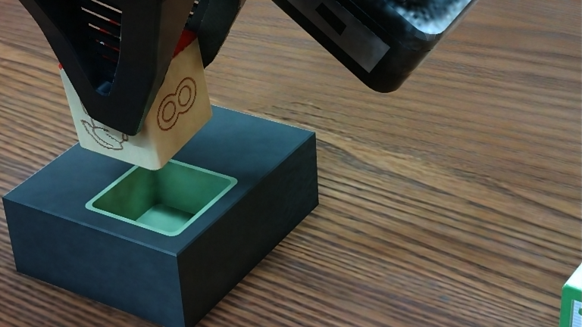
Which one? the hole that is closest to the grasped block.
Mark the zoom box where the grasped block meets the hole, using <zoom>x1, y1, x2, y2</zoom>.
<zoom>10, 20, 310, 320</zoom>
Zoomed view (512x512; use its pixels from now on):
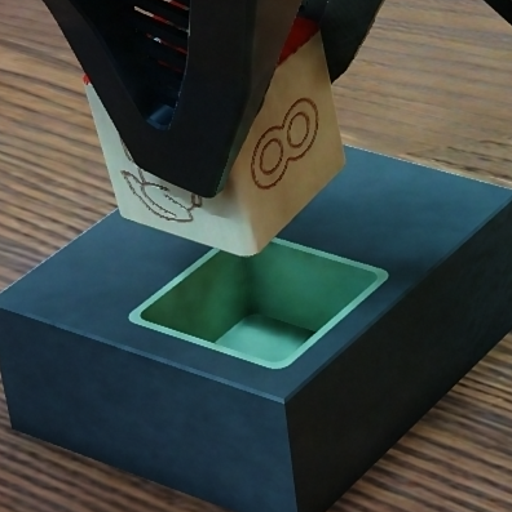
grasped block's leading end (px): [234, 190]
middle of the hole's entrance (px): [259, 295]
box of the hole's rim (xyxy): [134, 232, 382, 365]
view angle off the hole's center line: 57.2°
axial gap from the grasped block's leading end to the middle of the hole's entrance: 21.8 mm
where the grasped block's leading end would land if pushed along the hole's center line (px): [247, 292]
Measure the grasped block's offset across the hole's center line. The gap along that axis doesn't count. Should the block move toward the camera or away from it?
toward
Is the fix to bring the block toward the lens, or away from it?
Toward the lens, 1.5 mm.
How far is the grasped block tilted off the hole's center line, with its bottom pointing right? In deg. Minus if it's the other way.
4.8
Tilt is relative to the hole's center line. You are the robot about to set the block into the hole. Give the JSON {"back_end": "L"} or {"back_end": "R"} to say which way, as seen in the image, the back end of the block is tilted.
{"back_end": "L"}
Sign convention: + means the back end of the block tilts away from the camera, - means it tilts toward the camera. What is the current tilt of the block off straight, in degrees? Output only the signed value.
-6.6
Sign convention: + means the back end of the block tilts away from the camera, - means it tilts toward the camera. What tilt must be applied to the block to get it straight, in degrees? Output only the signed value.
+6.6
